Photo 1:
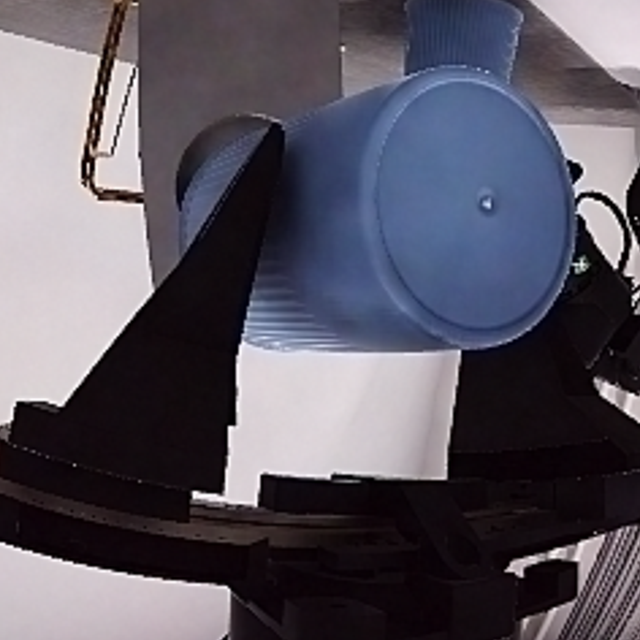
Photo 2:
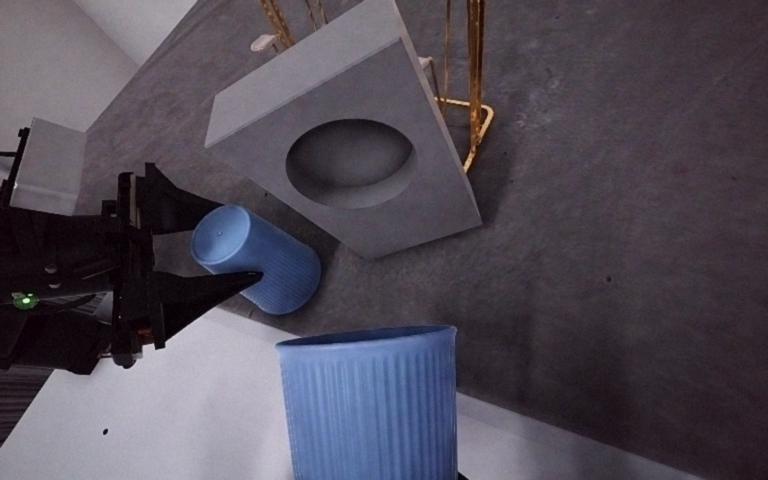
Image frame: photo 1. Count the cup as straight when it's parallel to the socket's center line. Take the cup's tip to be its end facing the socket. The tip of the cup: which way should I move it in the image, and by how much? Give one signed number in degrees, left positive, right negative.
-7°
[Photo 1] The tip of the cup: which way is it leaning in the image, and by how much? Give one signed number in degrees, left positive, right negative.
7°
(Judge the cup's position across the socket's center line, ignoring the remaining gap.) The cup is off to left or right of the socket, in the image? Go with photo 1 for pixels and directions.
Left
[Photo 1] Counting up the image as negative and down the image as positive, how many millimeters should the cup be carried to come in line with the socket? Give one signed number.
-7.8 mm
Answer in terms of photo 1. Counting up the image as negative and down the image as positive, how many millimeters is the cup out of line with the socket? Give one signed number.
+7.8 mm
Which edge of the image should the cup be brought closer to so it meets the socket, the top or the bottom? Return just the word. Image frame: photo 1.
top
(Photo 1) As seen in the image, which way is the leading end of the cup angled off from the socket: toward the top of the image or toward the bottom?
bottom
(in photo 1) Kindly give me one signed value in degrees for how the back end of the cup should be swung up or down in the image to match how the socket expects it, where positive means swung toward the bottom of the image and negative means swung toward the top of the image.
+14°
